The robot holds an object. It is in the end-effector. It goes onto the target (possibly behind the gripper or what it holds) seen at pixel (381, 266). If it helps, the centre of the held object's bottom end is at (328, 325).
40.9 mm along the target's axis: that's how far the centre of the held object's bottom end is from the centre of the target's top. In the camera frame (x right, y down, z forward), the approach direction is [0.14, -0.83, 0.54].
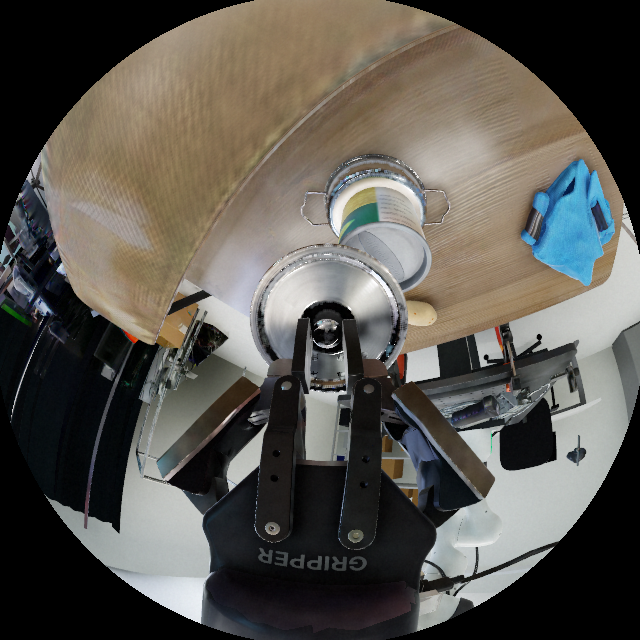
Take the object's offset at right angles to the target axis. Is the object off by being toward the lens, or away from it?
Away from the lens, 13.3 mm.
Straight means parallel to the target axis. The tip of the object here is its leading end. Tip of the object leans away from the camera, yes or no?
Yes
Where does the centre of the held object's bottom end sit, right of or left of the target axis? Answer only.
left
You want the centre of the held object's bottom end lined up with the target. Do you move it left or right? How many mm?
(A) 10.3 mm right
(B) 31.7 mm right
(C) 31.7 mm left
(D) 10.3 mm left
B
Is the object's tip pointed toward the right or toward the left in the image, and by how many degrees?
Toward the left, 4.9°
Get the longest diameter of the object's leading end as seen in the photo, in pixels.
134
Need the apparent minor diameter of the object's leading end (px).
125
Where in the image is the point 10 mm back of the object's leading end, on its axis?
(327, 332)
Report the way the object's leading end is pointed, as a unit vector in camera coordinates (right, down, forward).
[0.08, -0.35, 0.93]
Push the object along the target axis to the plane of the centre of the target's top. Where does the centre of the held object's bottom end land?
(335, 277)
